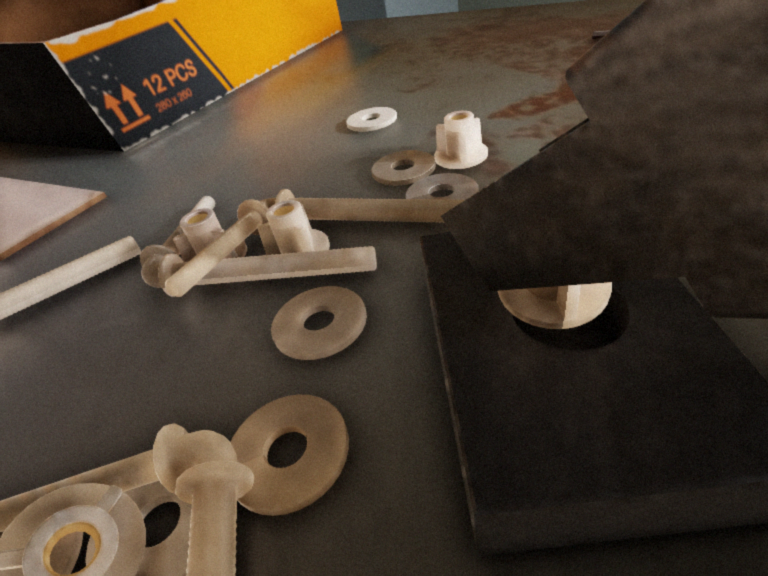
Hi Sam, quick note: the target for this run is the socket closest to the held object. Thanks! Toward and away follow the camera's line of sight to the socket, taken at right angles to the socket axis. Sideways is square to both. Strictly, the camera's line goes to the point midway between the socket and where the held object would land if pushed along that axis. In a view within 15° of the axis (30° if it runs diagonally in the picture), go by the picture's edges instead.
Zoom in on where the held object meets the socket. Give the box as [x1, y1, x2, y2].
[420, 170, 660, 410]
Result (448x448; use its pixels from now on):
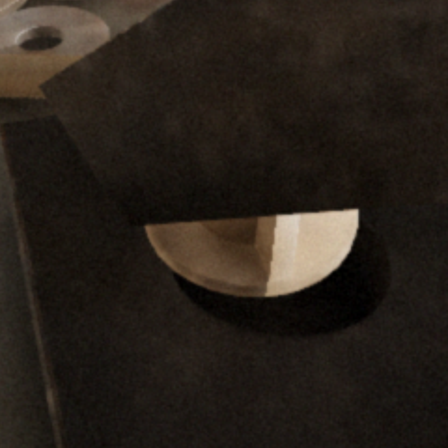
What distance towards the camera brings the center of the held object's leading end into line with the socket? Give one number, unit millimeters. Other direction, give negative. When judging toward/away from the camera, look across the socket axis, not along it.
2
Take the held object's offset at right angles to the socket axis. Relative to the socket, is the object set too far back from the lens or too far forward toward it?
Too far back from the lens, 2 mm.
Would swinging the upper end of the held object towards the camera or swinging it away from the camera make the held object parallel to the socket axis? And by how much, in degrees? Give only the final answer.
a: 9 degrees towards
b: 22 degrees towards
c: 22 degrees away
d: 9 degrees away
d
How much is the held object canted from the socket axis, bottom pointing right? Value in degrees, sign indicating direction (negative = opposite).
-1
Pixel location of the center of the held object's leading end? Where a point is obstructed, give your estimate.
(245, 216)
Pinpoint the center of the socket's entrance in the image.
(276, 258)
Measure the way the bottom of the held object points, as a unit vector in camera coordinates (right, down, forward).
[0.21, 0.63, 0.75]
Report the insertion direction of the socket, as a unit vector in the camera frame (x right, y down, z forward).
[0.17, 0.75, 0.64]
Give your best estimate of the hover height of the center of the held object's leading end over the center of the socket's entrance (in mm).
4
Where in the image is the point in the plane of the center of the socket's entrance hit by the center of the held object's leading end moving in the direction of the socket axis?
(243, 241)
